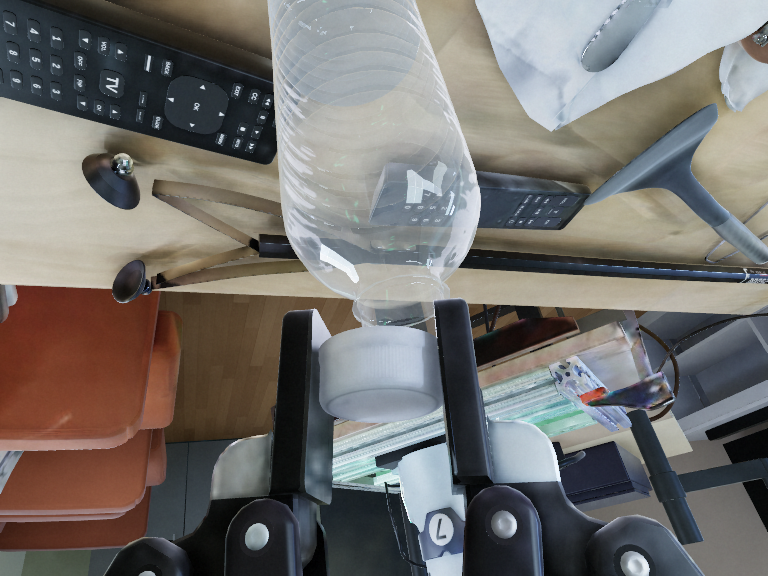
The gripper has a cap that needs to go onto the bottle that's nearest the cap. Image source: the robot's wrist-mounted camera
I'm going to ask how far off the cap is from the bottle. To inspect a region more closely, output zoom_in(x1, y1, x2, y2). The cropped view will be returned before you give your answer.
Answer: zoom_in(170, 120, 530, 480)
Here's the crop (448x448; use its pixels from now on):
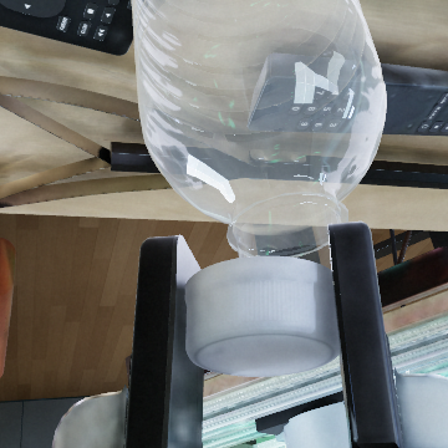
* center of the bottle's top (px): (288, 232)
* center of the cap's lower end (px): (263, 290)
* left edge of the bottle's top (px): (227, 244)
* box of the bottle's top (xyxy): [227, 198, 349, 262]
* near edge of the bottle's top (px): (284, 199)
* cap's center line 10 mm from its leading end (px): (265, 344)
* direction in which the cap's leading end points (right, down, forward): [-0.03, -0.86, 0.51]
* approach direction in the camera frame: [-0.16, -0.84, 0.52]
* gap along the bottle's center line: 2.1 cm
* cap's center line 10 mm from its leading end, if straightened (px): (272, 343)
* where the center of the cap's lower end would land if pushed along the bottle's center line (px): (247, 195)
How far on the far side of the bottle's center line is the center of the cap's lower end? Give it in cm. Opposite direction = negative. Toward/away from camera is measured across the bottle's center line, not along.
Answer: -1.8
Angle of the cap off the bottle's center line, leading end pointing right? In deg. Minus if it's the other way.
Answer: 7
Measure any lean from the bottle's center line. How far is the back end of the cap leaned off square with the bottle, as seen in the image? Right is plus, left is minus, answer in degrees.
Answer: -7°
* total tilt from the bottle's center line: 7 degrees
